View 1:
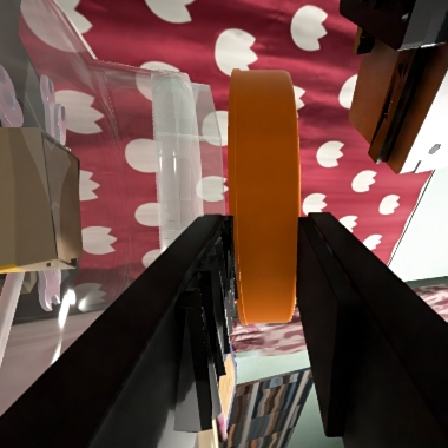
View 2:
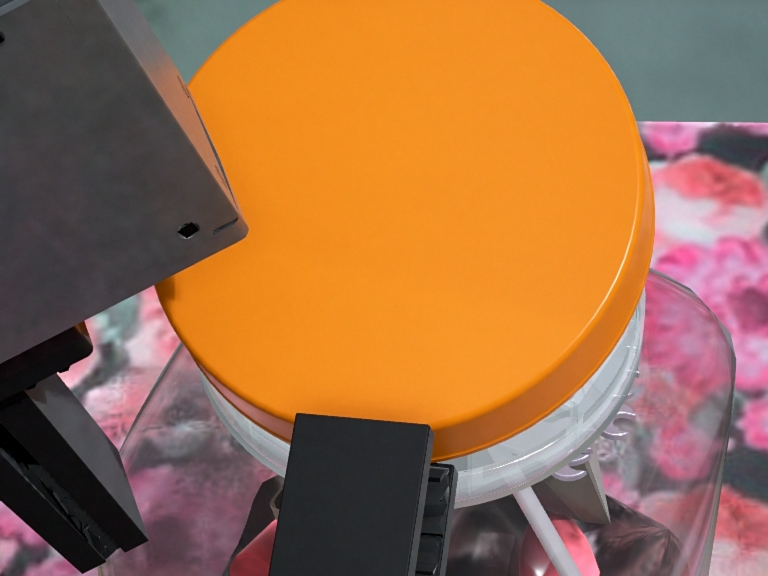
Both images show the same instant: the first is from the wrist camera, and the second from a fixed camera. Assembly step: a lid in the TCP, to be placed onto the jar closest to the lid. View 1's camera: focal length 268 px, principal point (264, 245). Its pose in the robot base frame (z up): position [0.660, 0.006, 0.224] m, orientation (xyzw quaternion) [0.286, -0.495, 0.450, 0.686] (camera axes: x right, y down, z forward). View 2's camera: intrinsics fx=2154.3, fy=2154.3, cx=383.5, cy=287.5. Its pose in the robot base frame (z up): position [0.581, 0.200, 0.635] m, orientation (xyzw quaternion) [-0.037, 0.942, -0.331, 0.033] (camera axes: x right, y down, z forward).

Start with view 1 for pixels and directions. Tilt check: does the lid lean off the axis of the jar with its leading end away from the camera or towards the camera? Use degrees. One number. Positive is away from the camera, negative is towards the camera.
20

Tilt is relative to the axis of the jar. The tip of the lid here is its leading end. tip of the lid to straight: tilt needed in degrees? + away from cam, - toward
-20°

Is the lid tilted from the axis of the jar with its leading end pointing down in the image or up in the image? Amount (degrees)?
1° down

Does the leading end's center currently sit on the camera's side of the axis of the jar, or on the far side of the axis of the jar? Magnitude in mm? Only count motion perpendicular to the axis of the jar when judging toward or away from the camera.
2.3 mm to the camera's side

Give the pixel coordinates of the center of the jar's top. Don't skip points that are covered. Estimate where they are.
(201, 208)

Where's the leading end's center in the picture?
(242, 205)

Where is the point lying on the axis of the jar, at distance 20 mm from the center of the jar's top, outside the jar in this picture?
(242, 208)

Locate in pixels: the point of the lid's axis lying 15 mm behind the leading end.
(272, 205)

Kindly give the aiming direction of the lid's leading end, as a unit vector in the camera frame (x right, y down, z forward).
[-1.00, 0.02, -0.01]

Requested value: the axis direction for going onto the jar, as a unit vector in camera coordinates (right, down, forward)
[-0.94, 0.05, -0.35]

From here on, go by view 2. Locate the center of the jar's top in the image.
(415, 273)

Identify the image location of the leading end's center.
(404, 225)

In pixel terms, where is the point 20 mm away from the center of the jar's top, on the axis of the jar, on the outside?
(413, 218)

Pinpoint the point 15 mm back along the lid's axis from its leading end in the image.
(392, 200)

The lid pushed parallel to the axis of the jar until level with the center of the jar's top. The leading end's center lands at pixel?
(407, 279)

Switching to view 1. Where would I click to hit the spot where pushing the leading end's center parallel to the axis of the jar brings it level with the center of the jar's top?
(202, 205)
